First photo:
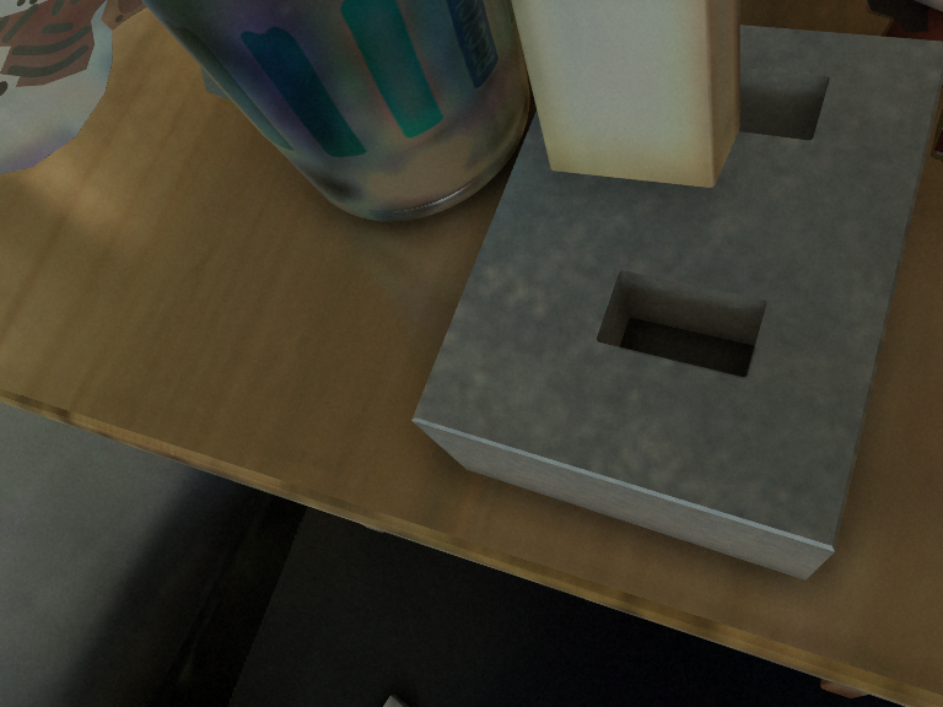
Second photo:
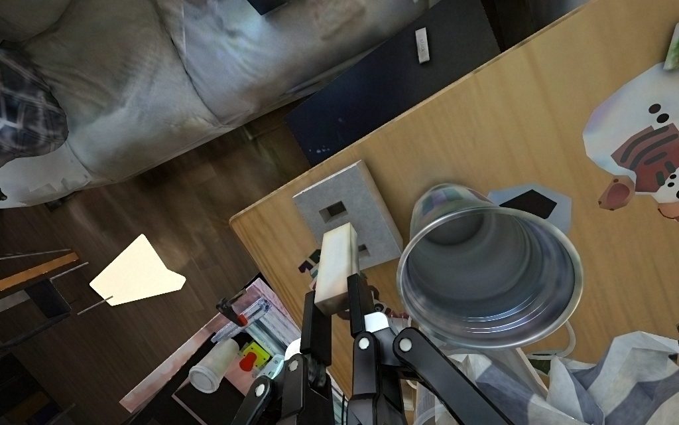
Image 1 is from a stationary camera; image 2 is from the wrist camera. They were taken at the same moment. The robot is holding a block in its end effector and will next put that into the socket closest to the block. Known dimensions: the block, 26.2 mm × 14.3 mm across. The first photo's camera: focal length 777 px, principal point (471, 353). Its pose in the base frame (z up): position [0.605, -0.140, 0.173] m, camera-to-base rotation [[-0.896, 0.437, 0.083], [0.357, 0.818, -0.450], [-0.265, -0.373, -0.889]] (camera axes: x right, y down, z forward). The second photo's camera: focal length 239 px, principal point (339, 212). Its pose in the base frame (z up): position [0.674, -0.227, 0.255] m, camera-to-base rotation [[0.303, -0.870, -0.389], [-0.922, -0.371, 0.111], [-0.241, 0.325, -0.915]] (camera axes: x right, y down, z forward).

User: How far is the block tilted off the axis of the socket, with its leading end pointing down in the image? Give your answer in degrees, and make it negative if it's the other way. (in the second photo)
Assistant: -10

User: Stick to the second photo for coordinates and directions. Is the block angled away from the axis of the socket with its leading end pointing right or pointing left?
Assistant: Left

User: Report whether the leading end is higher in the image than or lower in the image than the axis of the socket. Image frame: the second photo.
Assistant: Lower

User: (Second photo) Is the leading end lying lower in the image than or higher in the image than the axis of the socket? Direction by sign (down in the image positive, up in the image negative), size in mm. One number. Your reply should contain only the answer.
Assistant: 8.2

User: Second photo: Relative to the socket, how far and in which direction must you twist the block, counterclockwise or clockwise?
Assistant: Twist it 2° counterclockwise.

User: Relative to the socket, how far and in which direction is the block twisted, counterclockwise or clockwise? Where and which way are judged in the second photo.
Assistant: It's twisted 2° clockwise.
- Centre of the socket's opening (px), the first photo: (679, 321)
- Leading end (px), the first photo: (643, 150)
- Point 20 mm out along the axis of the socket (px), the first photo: (676, 269)
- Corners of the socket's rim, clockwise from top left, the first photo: (619, 270), (767, 300), (746, 377), (595, 341)
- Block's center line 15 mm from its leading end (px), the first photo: (633, 65)
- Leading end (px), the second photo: (340, 233)
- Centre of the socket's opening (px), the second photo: (333, 212)
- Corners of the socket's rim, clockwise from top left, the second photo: (318, 211), (341, 200), (348, 214), (325, 224)
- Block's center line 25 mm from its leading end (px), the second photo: (339, 251)
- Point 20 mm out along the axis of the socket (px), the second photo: (327, 219)
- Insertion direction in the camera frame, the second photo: [0.24, -0.33, 0.91]
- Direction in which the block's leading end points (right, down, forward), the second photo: [0.03, -0.49, 0.87]
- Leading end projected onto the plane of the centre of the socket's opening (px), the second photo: (347, 221)
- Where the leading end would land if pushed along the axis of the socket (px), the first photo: (654, 245)

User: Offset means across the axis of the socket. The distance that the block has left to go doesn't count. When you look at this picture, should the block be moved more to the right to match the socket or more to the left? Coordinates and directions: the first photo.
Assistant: right

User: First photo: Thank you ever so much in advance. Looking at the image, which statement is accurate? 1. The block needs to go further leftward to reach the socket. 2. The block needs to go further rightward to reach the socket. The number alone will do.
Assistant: 2
